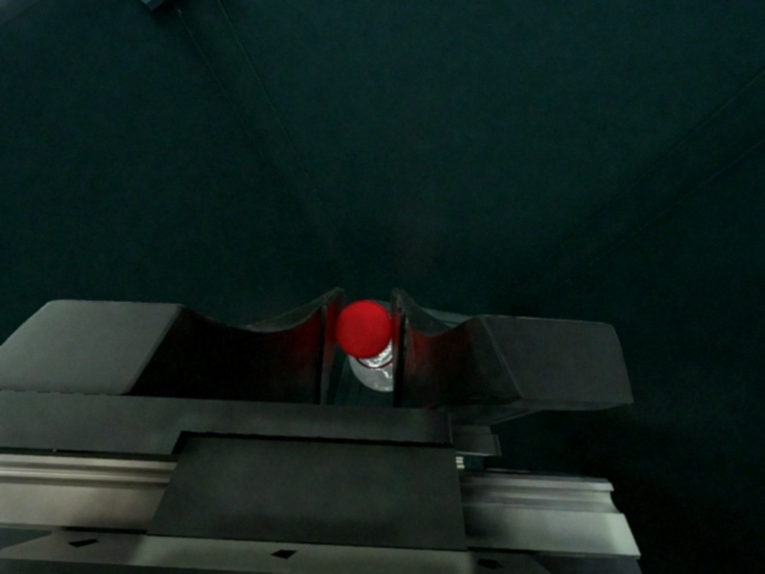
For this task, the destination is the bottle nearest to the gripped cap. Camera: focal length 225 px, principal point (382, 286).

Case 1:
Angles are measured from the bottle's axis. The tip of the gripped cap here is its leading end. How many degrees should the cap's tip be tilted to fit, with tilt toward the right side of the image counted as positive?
6°
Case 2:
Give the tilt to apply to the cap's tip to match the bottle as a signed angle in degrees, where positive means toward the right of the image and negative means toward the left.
+6°
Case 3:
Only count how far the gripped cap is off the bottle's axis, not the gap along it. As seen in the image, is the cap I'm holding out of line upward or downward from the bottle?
upward
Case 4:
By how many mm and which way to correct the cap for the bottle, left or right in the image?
3.5 mm right
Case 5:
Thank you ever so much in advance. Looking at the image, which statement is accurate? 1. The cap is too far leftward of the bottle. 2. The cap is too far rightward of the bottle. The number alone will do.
1
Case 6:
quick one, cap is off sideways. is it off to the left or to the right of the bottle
to the left
